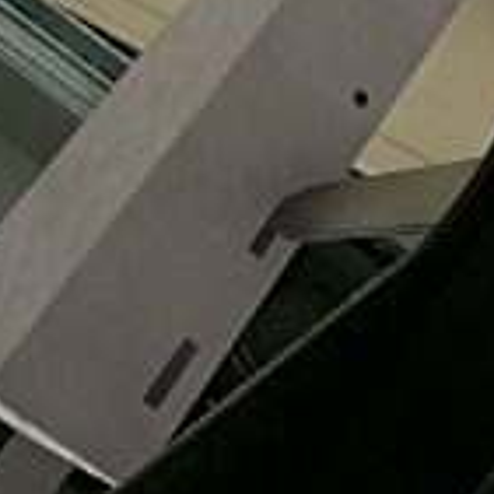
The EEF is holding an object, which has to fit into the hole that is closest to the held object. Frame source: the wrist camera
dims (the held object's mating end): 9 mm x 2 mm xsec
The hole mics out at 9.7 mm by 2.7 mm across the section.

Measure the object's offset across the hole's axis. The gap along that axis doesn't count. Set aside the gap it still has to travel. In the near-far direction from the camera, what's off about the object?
It's too near the camera.

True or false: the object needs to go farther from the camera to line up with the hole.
True

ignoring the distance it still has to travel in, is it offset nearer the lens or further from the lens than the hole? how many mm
nearer the lens, 3 mm

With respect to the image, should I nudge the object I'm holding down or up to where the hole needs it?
down

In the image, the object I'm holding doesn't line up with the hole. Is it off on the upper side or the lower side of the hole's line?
upper

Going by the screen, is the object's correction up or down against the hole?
The correction is down on the screen.

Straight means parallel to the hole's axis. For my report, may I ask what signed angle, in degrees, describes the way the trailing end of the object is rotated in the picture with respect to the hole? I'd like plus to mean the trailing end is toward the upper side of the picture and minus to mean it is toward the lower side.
+6.1°

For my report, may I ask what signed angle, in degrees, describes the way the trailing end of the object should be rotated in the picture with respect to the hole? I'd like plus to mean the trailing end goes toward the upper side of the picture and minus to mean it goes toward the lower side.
-6.1°

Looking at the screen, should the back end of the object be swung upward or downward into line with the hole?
downward

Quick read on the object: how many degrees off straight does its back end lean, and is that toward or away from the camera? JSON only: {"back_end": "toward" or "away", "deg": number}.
{"back_end": "away", "deg": 7.6}
